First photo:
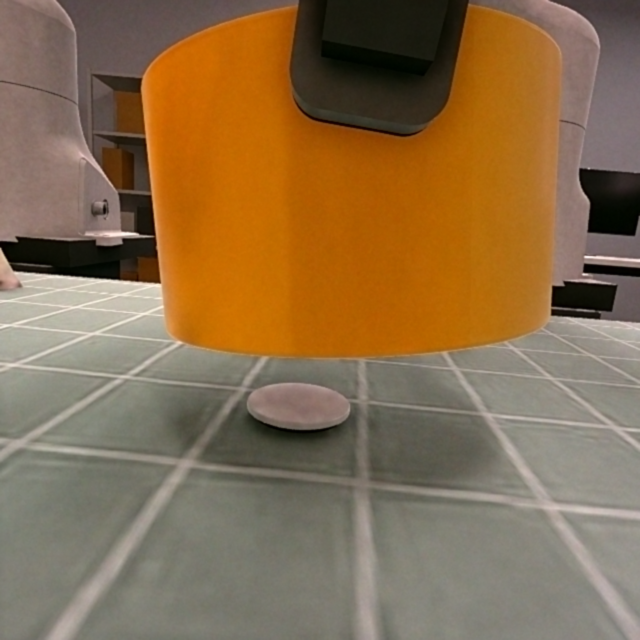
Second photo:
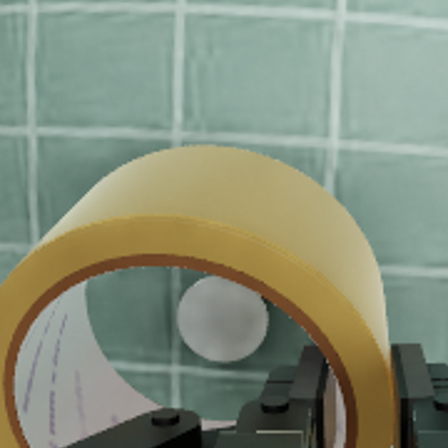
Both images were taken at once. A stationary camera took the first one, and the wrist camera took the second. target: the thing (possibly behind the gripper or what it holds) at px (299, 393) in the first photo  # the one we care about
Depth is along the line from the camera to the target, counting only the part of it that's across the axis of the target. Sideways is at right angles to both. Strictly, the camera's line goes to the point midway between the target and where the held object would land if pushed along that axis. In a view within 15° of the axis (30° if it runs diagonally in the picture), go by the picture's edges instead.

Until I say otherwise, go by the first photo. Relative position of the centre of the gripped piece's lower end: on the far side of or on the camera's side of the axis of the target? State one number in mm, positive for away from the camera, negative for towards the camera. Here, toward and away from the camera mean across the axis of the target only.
-1.1
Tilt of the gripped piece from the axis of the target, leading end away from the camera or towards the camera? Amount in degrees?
towards, 1.7 degrees
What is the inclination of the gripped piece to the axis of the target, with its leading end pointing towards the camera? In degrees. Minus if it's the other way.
1.7
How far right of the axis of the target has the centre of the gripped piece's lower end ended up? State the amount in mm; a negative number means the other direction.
12.6
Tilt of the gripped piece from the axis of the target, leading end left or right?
right
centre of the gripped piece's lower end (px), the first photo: [351, 314]
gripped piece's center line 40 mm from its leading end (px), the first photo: [347, 158]
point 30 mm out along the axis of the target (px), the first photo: [306, 288]
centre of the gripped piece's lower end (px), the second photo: [212, 310]
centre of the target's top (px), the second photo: [221, 322]
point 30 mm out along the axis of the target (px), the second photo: [207, 361]
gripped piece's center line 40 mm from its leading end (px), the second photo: [185, 388]
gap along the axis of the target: 24.0 mm
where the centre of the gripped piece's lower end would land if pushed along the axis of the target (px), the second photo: [223, 284]
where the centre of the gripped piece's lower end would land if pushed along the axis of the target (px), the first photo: [344, 399]
